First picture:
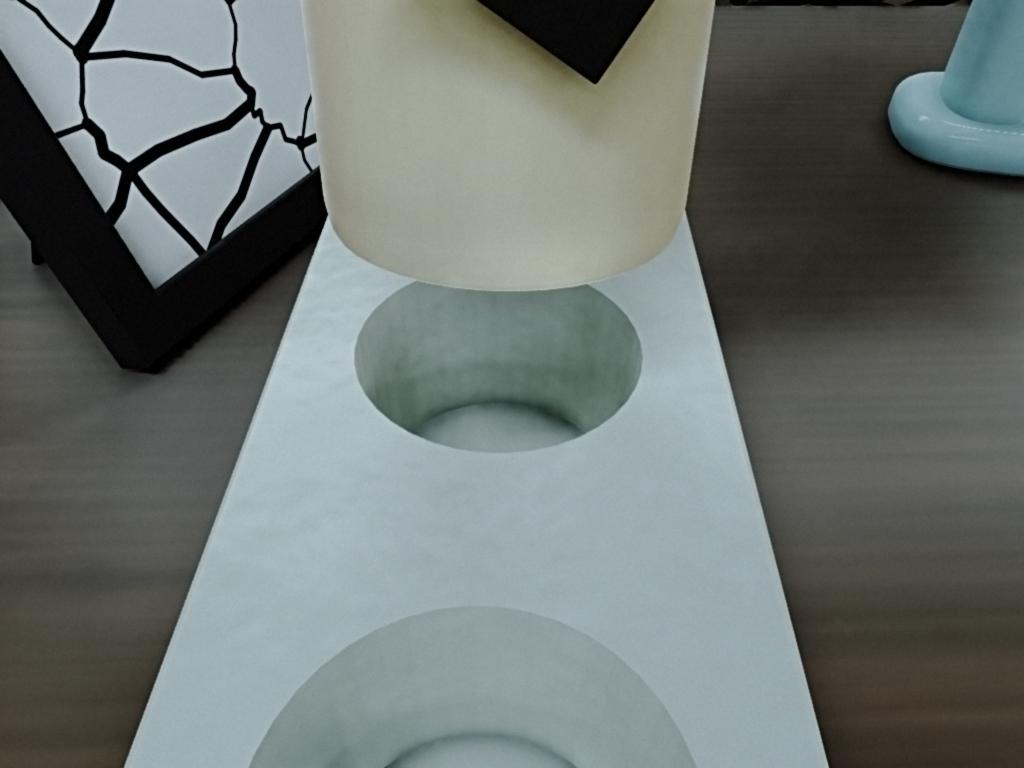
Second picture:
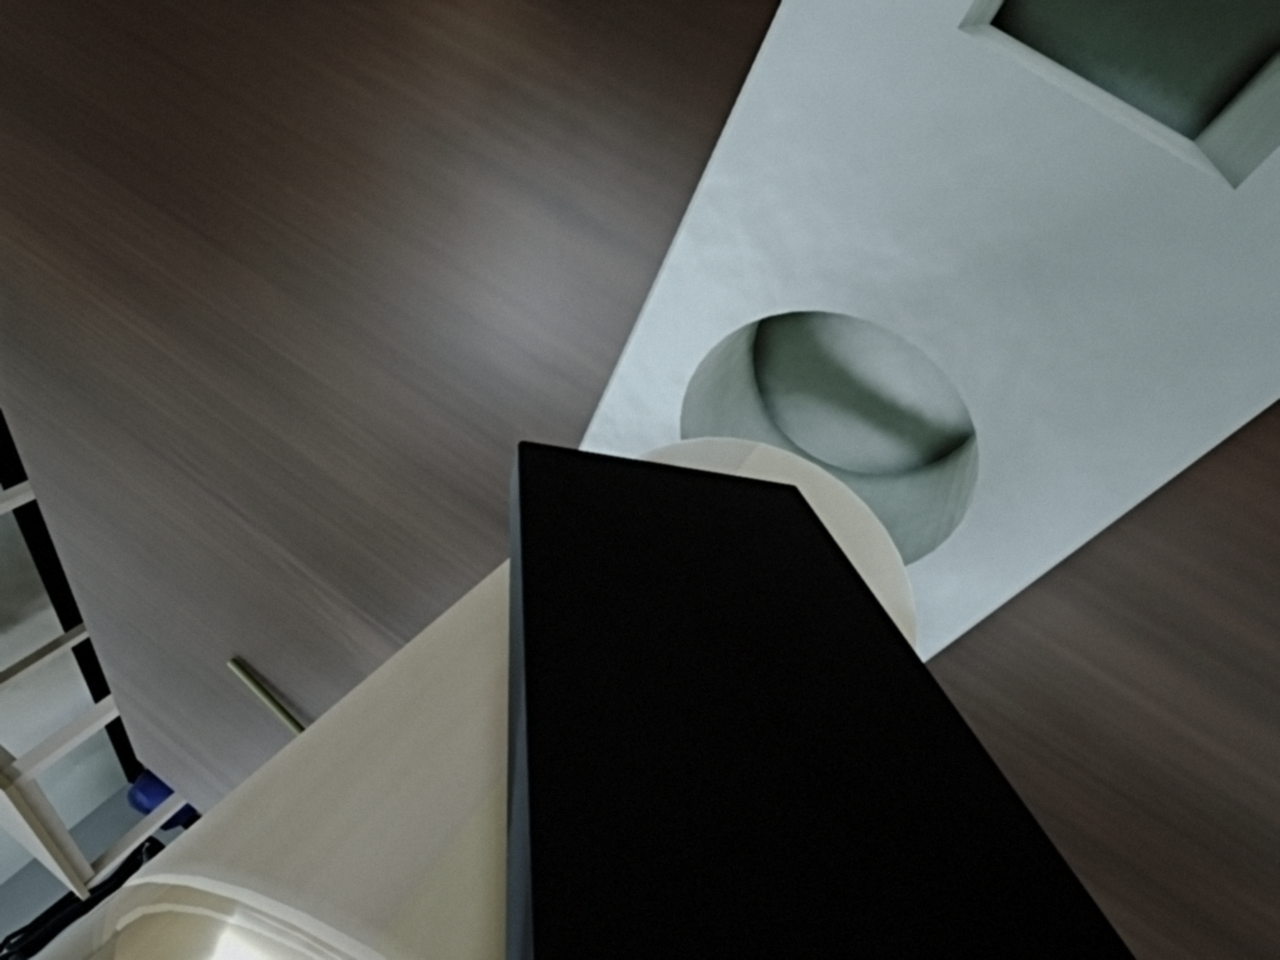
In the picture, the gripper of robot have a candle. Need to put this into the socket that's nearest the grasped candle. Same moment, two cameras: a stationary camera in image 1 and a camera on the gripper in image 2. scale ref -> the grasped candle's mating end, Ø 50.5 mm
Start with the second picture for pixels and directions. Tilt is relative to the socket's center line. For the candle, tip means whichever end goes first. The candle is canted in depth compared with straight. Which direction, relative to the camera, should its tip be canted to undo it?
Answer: Toward the camera
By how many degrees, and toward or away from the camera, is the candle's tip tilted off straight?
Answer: 10 degrees, away from the camera.
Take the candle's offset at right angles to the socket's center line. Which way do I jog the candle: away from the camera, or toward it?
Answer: toward
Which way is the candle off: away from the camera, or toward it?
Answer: away
